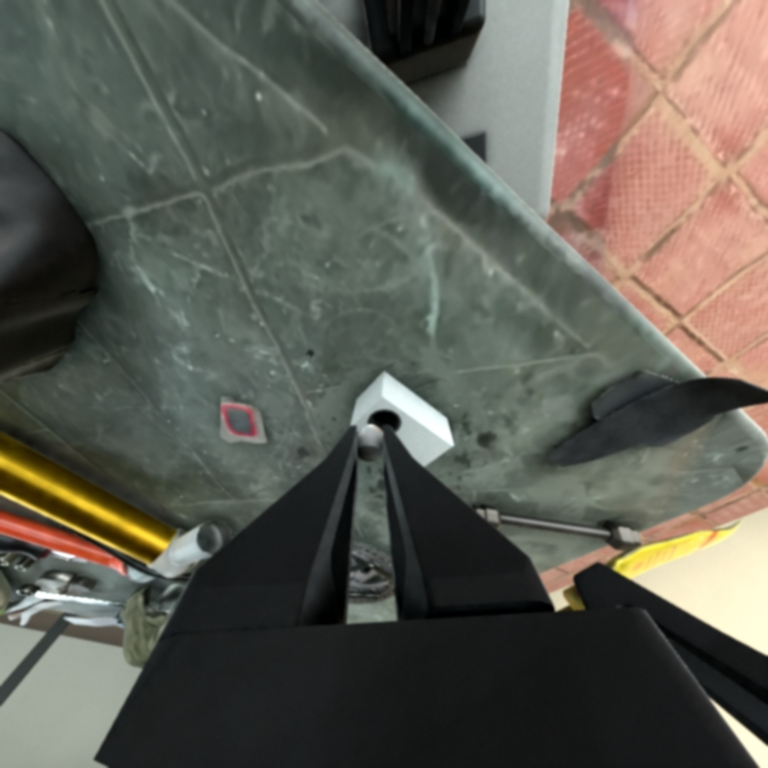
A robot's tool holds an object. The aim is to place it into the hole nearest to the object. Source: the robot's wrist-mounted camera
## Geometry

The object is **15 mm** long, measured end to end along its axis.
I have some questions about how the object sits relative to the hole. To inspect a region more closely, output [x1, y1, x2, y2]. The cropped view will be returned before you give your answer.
[310, 380, 410, 480]
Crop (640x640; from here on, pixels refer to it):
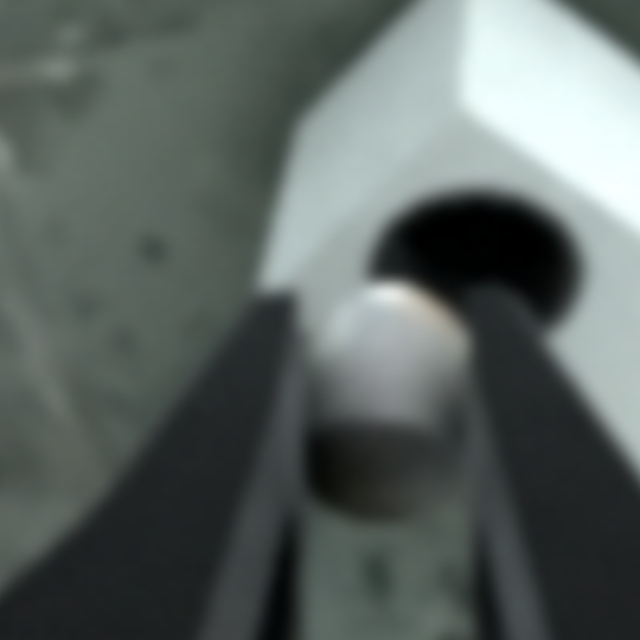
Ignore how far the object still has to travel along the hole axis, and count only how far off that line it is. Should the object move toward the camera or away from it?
away
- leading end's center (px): [391, 322]
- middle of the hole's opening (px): [476, 274]
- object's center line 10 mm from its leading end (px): [379, 419]
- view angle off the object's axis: 43°
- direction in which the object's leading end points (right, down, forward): [0.04, -0.54, 0.84]
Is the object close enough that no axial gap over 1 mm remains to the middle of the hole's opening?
no
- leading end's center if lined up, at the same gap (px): [466, 408]
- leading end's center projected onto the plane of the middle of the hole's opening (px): [408, 193]
